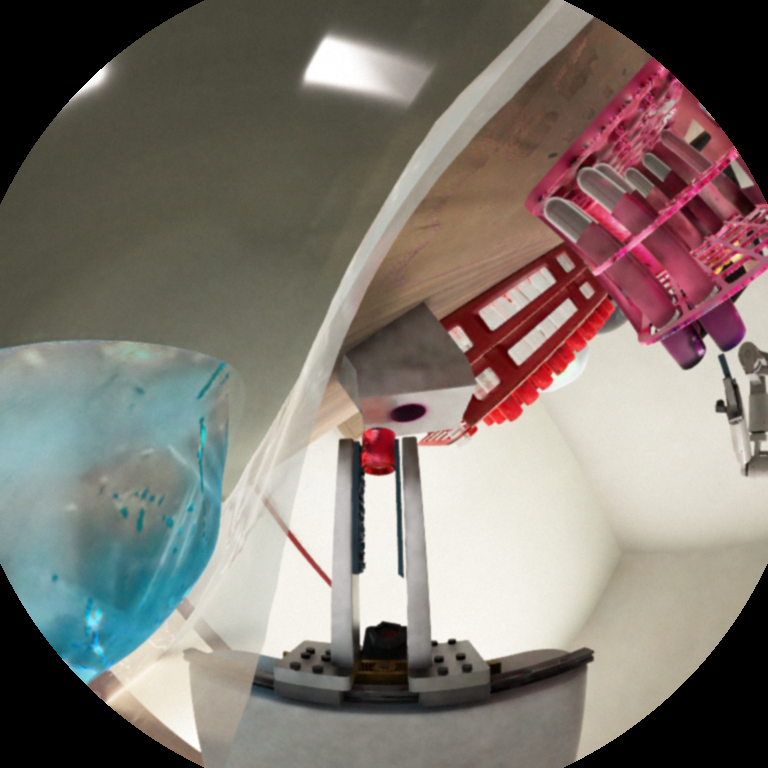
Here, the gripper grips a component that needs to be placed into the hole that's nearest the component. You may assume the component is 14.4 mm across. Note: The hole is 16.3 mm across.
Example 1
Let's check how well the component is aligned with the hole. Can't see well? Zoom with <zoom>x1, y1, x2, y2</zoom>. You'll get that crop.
<zoom>280, 340, 460, 520</zoom>
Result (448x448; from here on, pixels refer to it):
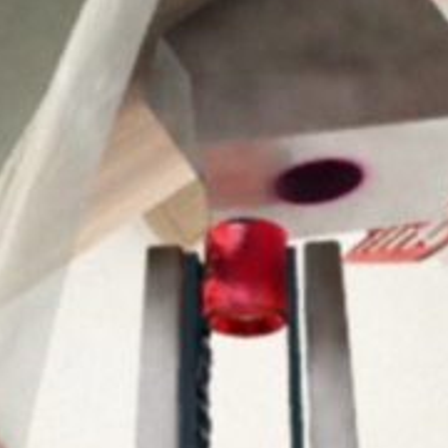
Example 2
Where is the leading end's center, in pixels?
(246, 237)
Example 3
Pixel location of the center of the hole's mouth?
(318, 183)
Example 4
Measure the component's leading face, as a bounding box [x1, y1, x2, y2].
[204, 216, 287, 256]
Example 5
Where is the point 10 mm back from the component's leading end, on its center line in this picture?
(246, 289)
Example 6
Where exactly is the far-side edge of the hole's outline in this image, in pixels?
(319, 203)
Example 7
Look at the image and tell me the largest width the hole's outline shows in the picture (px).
92
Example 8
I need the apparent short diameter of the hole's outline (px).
42
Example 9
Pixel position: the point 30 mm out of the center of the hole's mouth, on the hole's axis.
(348, 344)
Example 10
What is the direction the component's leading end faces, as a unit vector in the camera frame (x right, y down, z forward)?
[-0.01, -0.78, 0.63]
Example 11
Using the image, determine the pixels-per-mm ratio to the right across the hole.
5.6
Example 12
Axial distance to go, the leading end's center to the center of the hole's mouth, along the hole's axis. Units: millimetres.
8.0 mm
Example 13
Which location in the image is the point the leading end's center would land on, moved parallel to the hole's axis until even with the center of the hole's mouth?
(240, 197)
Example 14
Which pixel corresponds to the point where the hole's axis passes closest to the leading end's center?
(326, 223)
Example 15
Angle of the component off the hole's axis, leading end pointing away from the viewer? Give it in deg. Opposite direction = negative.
5
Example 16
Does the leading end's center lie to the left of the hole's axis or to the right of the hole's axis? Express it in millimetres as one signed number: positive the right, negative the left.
-14.1
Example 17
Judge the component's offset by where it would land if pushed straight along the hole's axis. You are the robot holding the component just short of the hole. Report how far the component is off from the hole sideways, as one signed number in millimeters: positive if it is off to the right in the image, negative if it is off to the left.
-14.1 mm
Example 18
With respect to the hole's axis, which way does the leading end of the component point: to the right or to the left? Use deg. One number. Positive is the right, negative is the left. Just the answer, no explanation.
6
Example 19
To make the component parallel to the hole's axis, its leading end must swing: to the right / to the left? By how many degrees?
6° left
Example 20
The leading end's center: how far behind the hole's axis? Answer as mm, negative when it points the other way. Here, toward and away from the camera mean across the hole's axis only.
0.6
